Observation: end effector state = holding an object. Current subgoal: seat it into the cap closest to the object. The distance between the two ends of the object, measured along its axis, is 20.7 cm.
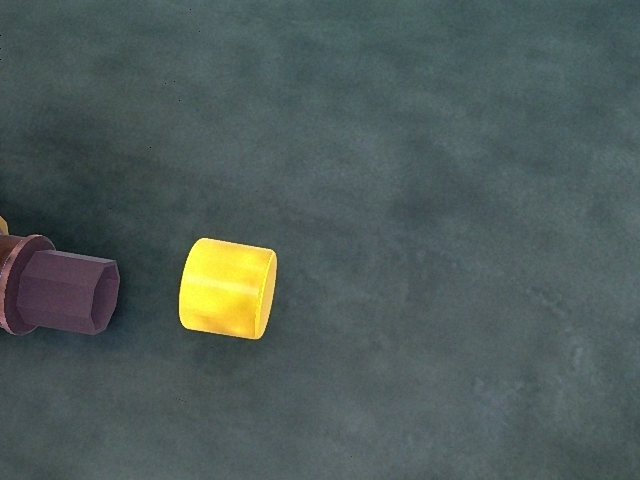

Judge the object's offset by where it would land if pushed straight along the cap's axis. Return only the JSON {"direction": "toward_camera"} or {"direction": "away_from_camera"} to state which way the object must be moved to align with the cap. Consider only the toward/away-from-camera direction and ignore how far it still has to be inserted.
{"direction": "away_from_camera"}
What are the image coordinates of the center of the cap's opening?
[192, 282]
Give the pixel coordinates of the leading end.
[105, 297]
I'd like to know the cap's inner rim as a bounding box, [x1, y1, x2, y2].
[179, 243, 204, 321]
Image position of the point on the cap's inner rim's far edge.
[201, 284]
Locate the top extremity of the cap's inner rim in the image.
[200, 243]
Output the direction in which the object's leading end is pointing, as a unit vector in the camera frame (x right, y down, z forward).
[0.99, 0.16, -0.02]
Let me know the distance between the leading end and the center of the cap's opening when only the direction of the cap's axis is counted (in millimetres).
25 mm
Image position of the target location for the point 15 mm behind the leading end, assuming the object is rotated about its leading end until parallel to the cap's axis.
[59, 289]
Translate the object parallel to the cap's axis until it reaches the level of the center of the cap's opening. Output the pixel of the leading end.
[182, 310]
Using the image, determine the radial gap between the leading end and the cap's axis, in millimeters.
11 mm
